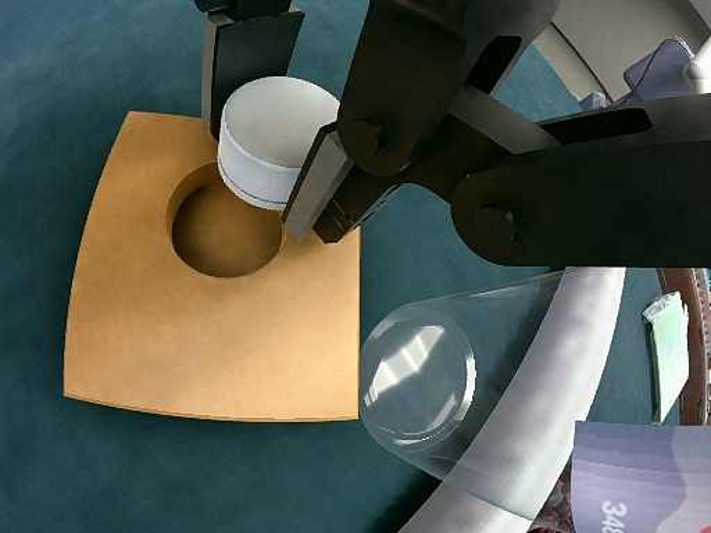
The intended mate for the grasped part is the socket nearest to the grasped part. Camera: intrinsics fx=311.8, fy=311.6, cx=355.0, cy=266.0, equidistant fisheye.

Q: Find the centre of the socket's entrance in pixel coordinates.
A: (227, 214)

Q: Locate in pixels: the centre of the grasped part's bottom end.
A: (276, 159)

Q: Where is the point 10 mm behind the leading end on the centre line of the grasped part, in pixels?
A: (283, 135)

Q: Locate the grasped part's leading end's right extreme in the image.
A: (332, 172)

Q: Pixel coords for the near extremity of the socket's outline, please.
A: (216, 277)

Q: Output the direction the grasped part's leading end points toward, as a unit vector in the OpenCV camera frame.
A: [-0.39, 0.32, 0.87]

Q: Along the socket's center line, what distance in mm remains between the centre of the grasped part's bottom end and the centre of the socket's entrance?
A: 5.8 mm

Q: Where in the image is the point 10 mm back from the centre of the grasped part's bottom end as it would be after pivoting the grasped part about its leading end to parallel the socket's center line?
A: (283, 138)

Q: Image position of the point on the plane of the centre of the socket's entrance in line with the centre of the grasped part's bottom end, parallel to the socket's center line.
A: (272, 170)

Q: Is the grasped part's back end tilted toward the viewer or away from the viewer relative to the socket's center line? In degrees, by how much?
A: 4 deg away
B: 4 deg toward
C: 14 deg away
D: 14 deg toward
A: A

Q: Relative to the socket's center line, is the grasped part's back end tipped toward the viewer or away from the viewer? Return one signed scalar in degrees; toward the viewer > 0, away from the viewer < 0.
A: -4

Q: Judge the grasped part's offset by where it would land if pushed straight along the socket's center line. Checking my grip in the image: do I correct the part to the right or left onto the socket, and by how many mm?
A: Left, 9.9 mm

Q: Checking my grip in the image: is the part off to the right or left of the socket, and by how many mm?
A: Right, 9.9 mm

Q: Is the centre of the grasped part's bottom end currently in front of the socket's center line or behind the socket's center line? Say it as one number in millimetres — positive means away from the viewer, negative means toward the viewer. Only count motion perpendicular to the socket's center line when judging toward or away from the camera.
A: 16.2

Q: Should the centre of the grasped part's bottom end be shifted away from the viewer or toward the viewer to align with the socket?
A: Toward
